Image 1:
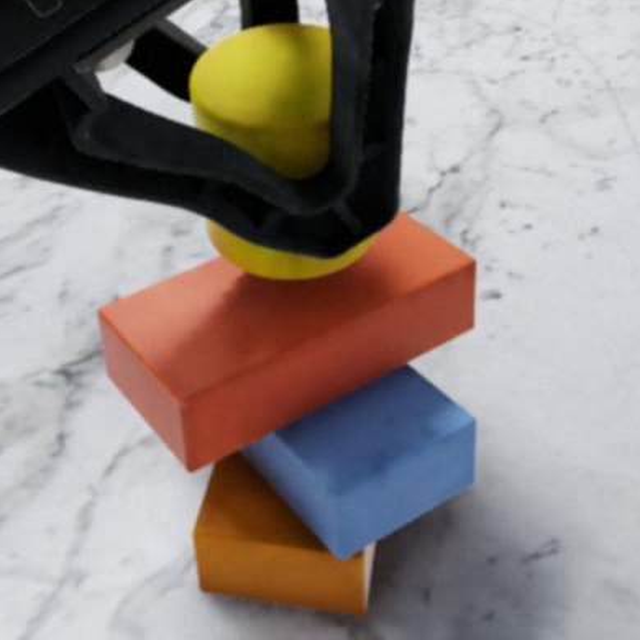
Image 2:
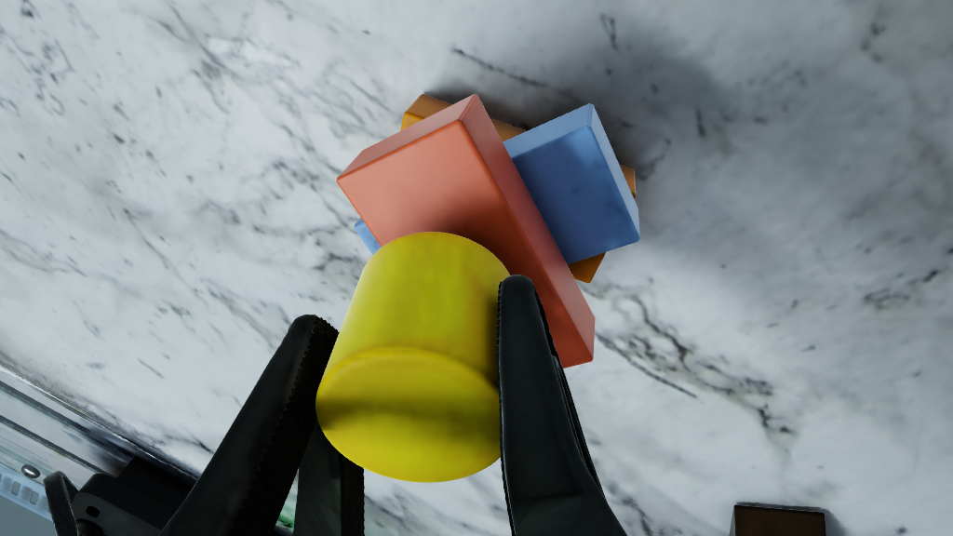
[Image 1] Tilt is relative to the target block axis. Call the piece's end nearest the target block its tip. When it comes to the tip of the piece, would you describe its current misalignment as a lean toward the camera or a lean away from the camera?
Away
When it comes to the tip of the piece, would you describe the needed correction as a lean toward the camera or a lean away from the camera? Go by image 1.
Toward
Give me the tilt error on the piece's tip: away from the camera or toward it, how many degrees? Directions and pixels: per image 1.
Away from the camera, 8°
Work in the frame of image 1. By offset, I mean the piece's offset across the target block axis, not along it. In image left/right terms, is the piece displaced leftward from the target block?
No
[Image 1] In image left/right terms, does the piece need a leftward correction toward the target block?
Yes
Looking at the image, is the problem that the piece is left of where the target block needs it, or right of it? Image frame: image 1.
It's right of it.
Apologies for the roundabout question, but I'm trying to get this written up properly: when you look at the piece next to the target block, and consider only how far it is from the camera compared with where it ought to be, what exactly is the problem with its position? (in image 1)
It's too far from the camera
